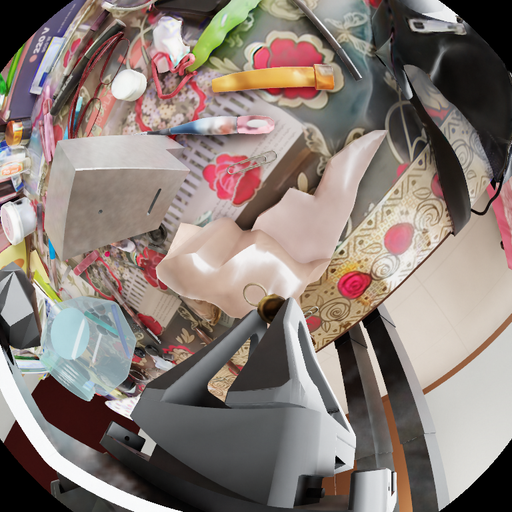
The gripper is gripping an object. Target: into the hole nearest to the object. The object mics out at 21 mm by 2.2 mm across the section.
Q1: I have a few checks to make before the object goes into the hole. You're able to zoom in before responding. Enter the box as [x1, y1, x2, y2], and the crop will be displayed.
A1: [100, 100, 360, 360]
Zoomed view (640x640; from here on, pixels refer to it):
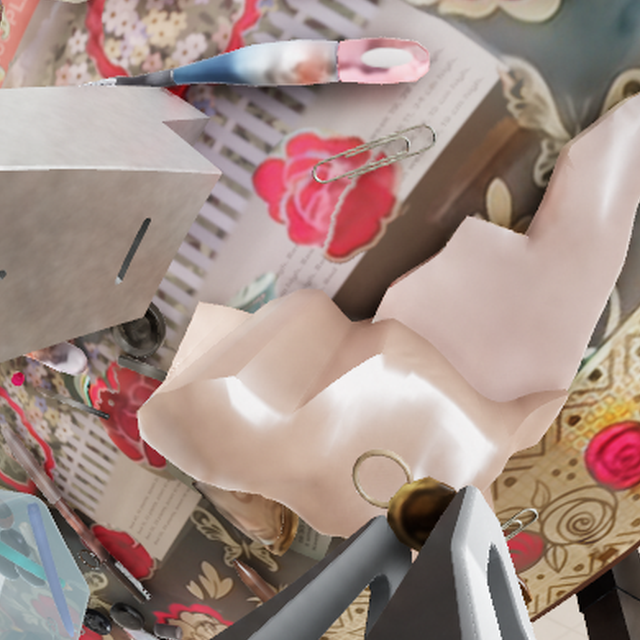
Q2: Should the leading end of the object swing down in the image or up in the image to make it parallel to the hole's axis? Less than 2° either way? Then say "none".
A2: none
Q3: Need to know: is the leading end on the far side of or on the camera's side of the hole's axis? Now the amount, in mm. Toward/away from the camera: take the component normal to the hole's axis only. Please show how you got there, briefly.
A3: Leading end at [357, 458], hole at [131, 252]
Gap along the axis ≈ 79.2 mm
Pushed straight in, it lands at [139, 249]
Its miss has a component of 3.5 px away from the camera
Scale that way ≈ 1.9 px/mm
Offset = 3.5 / 1.9 = 1.8 mm
Final answer: Far side, 1.8 mm
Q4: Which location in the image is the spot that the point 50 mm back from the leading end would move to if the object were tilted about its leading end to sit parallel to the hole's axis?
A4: [508, 590]
